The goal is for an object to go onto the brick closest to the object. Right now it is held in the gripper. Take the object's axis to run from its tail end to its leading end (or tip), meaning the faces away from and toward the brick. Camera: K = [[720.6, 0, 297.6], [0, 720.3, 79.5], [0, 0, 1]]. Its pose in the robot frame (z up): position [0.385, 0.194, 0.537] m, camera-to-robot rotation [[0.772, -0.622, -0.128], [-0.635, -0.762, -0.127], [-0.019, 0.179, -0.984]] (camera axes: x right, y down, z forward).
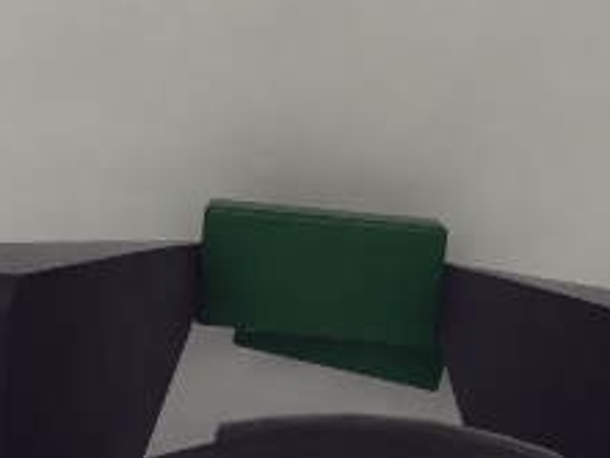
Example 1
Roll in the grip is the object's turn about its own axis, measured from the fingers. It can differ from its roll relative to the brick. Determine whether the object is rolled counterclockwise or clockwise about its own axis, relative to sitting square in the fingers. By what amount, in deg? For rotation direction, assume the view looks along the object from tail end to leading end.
1 deg clockwise
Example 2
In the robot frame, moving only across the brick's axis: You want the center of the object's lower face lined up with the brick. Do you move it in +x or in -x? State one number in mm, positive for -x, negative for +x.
+5.4
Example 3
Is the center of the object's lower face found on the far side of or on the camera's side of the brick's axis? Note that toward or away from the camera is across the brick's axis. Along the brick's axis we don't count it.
Camera's side
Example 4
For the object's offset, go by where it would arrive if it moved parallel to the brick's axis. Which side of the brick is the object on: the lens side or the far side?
the lens side
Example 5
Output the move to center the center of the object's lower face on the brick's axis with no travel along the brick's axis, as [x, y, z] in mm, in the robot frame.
[-5.4, -15.4, 0.0]
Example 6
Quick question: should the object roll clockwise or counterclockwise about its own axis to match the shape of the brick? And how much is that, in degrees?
9 deg clockwise
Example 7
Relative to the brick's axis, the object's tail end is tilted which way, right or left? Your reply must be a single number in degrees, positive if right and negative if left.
+1
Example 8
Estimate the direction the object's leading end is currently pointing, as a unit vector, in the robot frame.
[-0.07, -0.09, -0.99]
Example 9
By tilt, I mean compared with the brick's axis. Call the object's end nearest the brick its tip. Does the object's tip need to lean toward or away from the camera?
It needs to lean toward the camera.
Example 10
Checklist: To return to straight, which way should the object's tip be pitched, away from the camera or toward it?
The tip should be pitched 6° toward the camera.
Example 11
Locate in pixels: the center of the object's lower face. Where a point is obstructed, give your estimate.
(320, 264)
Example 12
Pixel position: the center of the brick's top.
(348, 323)
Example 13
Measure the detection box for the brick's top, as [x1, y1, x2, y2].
[229, 246, 469, 396]
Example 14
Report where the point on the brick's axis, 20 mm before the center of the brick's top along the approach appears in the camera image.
(354, 383)
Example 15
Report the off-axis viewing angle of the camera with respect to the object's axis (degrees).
18
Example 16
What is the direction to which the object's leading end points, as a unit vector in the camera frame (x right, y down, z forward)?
[0.02, -0.07, 1.00]
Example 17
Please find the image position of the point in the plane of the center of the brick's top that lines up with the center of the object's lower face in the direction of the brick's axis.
(319, 248)
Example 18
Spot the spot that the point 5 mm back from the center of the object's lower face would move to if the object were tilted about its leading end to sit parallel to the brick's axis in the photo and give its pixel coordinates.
(320, 277)
